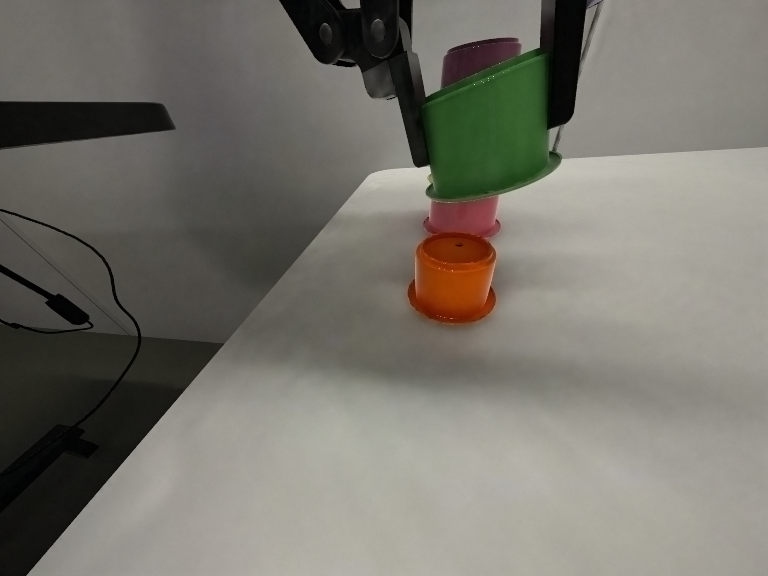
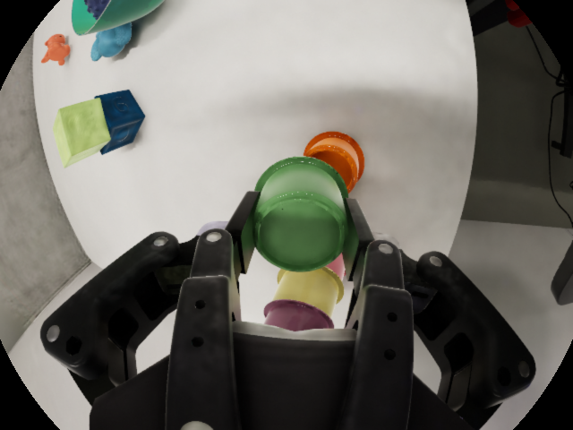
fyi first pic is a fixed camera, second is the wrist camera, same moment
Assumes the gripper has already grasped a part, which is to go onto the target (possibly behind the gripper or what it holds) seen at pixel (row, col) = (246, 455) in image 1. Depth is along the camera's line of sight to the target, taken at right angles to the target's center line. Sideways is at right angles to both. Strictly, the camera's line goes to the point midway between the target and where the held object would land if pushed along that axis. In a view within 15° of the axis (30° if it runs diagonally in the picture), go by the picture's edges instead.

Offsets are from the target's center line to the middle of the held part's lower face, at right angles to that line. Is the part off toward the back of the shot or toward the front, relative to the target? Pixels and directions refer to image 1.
Toward the back
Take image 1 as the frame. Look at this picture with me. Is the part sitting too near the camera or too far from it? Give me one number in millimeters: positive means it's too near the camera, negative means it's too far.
-7.7 mm
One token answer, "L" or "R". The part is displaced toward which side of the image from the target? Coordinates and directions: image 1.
R
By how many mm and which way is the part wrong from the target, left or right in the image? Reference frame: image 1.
9.7 mm right
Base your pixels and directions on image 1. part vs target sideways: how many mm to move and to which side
9.7 mm, left
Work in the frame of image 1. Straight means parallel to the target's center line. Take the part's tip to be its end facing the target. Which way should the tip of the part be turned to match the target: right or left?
Left
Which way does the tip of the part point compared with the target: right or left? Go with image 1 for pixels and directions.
Right
